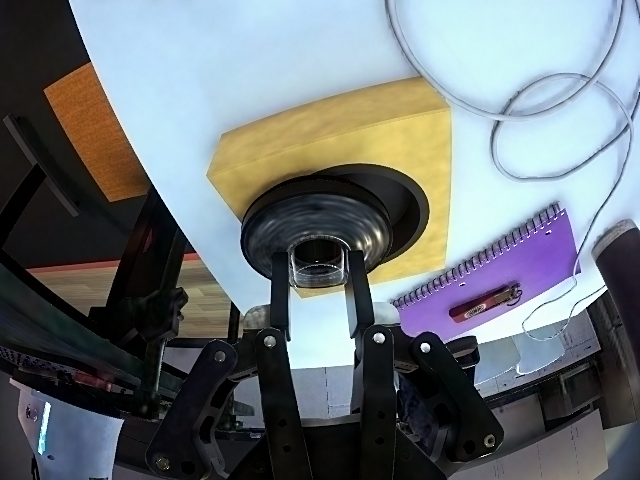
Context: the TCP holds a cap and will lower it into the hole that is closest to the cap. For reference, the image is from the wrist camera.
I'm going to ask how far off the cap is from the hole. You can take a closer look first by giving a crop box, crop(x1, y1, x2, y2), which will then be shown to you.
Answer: crop(180, 50, 530, 400)
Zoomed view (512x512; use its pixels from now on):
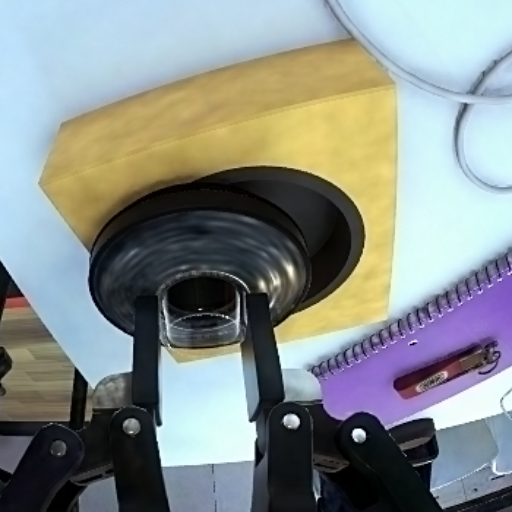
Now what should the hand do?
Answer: Move the cap 19.3 mm right and 6.8 mm farther from the camera. Then push it straight in.
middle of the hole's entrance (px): (251, 261)
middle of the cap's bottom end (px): (198, 258)
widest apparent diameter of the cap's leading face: 189 px
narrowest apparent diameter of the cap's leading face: 131 px
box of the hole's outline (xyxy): [147, 180, 351, 317]
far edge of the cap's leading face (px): (208, 313)
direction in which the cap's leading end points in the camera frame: [-0.05, -0.76, 0.64]
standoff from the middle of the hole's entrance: 1.8 mm
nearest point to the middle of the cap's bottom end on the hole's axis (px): (251, 264)
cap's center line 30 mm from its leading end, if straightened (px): (202, 329)
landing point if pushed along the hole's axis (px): (198, 255)
